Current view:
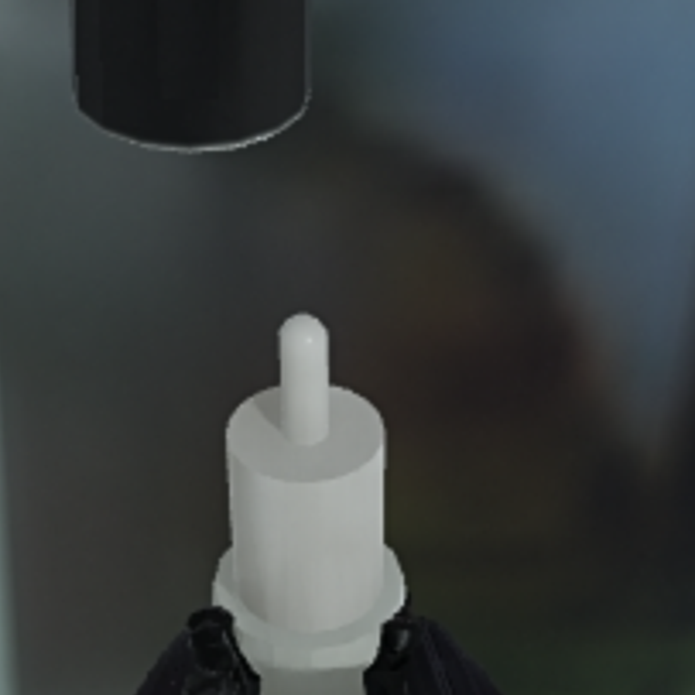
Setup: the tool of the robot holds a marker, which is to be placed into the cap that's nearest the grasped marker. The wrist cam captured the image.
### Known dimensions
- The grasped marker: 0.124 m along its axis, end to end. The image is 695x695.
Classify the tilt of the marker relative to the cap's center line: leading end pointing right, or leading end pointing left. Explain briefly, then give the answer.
Leading end at [302, 318]
20 mm back along its center line: [310, 633]
If it were straight, that would be at [288, 639]
The difference has a component of 22.1 px right
At about 19.46 px/mm, that's 22.1 / 19.46 = 1.1 mm
Its rear end leans asin(1.1 / 20) = 3° that way, so its leading end points left
Answer: Left

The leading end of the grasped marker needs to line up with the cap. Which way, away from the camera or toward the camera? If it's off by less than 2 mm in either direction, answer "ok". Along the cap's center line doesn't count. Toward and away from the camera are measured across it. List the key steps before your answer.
Leading end at [302, 318], cap at [190, 98]
Gap along the axis ≈ 9.3 mm
Pushed straight in, it lands at [310, 136]
Its miss has a component of 36.0 px toward the camera
Scale that way ≈ 11.0 px/mm
Offset = 36.0 / 11.0 = 3.3 mm
Answer: Away

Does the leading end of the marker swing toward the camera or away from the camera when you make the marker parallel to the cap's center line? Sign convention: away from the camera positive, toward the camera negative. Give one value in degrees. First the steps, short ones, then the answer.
Leading end at [302, 318]
20 mm back along its center line: [310, 633]
If it were straight, that would be at [288, 639]
The difference has a component of 5.9 px away from the camera
At about 13.88 px/mm, that's 5.9 / 13.88 = 0.4 mm
Its rear end leans asin(0.4 / 20) = 1° that way, so its leading end points toward the camera
Answer: 1

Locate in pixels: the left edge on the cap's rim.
[90, 96]

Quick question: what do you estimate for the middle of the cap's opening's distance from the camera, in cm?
7.9 cm

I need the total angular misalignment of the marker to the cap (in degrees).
3°
